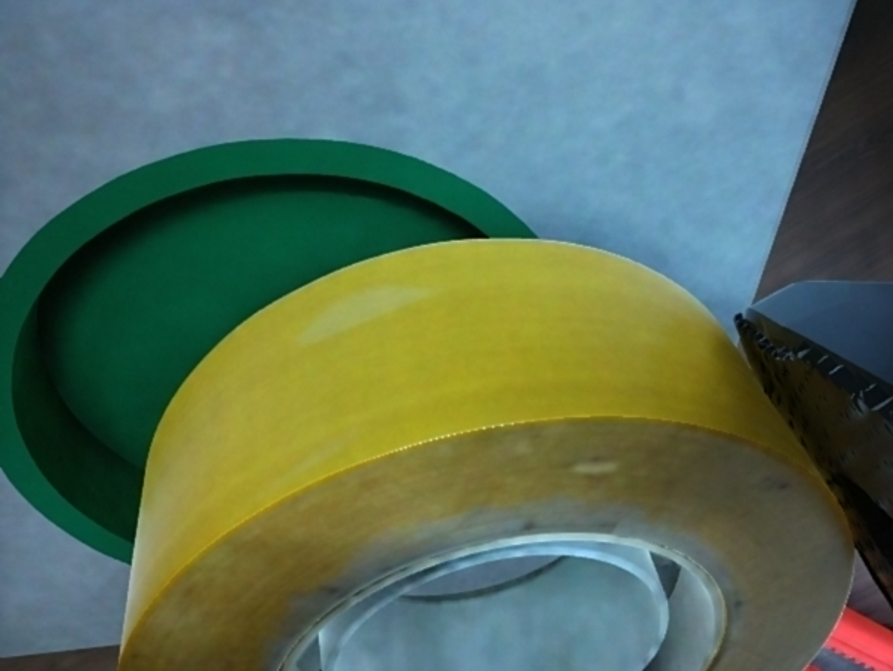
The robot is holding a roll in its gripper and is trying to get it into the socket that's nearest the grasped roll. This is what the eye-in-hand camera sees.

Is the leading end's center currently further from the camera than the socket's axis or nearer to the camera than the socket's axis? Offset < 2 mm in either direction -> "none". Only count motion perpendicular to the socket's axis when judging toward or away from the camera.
nearer
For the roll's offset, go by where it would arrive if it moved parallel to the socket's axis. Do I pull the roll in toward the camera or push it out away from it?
Push it out away from the camera, 2.6 mm.
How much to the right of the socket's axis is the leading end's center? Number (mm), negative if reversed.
14.7
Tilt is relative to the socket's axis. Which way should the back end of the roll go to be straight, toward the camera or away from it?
Toward the camera, by 2°.
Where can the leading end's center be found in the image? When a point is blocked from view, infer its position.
(461, 484)
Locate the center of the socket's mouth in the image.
(300, 406)
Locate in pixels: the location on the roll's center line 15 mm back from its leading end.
(494, 631)
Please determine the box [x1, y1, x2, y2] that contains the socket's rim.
[11, 174, 551, 570]
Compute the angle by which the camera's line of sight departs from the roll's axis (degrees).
51°
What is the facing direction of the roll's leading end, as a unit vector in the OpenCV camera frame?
[-0.18, -0.62, 0.77]
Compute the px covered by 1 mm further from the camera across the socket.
6.9
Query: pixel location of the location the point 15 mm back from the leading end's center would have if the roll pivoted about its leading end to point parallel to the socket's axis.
(495, 628)
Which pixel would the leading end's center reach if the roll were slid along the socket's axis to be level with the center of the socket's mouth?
(434, 368)
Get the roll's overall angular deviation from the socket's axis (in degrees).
2°
